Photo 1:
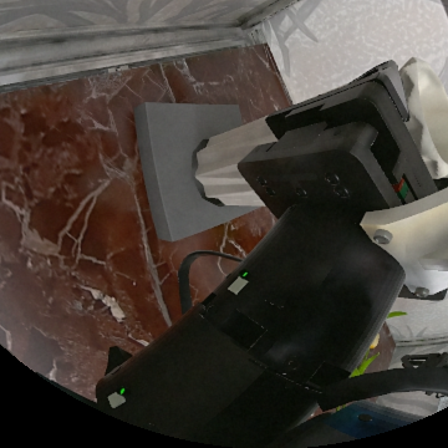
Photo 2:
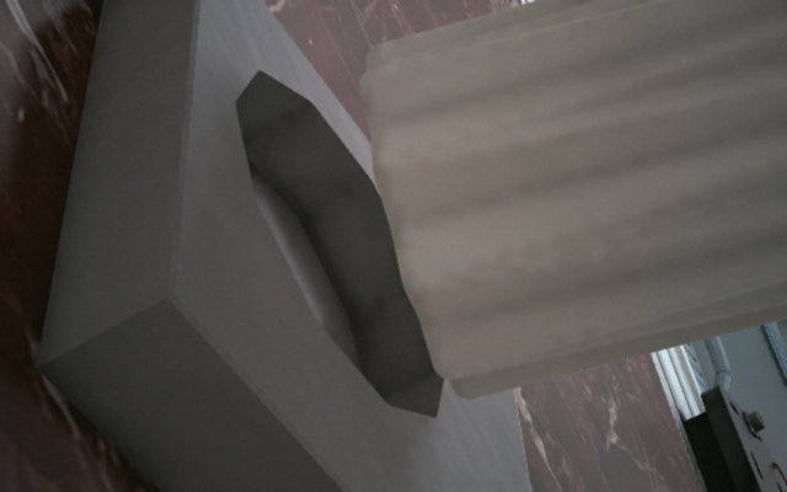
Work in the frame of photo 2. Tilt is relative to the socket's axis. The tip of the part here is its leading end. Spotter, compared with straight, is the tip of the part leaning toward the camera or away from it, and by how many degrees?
Toward the camera, 8°
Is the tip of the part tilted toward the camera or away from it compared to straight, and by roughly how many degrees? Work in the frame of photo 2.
Toward the camera, 8°
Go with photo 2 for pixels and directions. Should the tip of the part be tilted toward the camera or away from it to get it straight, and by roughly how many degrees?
Away from the camera, 8°
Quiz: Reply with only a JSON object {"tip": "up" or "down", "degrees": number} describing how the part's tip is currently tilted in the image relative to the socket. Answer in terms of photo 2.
{"tip": "up", "degrees": 13}
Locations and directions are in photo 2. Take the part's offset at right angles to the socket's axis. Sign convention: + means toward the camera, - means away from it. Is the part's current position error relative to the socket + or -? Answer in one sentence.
The error is -.
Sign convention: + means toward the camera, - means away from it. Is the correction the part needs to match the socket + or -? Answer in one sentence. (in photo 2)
The correction is +.
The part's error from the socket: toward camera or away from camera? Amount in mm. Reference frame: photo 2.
Away from camera, 2 mm.
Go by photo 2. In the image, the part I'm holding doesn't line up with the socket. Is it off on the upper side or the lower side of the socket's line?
lower
